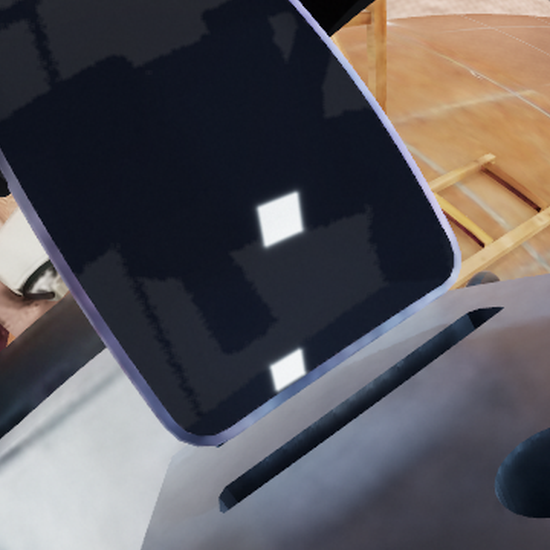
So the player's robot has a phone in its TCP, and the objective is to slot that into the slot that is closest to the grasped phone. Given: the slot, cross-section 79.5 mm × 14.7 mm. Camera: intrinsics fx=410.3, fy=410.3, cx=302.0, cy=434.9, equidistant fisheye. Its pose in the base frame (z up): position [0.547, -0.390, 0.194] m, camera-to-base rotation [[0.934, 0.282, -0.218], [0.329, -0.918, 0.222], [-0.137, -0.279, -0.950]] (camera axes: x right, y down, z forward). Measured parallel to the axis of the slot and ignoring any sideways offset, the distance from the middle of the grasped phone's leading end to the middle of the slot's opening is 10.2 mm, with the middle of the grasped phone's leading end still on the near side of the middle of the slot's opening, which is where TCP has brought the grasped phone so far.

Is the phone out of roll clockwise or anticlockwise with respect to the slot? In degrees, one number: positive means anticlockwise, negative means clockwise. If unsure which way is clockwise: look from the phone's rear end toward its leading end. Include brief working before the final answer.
Across its leading end, its midline runs from (212, 447) to (448, 286)
Matched to the slot, that would run from (212, 445) to (452, 285)
So it's rolled about 3° anticlockwise
Answer: +3

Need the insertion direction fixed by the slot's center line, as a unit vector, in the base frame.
[0.67, -0.48, -0.57]

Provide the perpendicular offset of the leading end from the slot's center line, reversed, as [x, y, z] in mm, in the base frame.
[0.3, -0.5, 0.7]

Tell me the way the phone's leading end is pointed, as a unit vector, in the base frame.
[0.62, -0.47, -0.63]

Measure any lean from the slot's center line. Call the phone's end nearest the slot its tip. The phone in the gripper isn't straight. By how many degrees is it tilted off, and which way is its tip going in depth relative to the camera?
4°, tip away from the camera

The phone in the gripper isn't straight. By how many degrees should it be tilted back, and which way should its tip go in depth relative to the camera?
4°, tip toward the camera

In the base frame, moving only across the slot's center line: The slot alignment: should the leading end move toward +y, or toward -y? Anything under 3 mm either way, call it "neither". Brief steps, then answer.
Move to the right ≈ 0.0 mm, along [0.68, 0.71, 0.20]
Move away from the viewer ≈ -0.9 mm, along [-0.31, 0.52, -0.80]
y: 0.0 × 0.71 + -0.9 × 0.52 = -0.5 mm
Answer: neither

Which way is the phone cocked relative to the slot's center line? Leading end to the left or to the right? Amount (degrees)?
left, 2 degrees

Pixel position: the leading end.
(341, 357)

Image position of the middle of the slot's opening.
(366, 396)

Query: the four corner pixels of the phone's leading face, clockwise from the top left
(210, 440), (435, 287), (463, 284), (215, 455)

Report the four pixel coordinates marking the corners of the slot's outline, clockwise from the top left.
(218, 491), (471, 309), (507, 305), (220, 516)

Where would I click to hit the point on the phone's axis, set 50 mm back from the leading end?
(218, 159)

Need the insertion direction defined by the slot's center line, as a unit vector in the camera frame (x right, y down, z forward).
[0.55, 0.78, 0.29]

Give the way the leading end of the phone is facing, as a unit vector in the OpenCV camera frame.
[0.51, 0.78, 0.36]

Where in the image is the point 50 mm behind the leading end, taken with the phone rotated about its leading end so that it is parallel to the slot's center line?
(212, 169)

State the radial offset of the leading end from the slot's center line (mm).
0.9 mm

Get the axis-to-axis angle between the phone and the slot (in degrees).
5 degrees
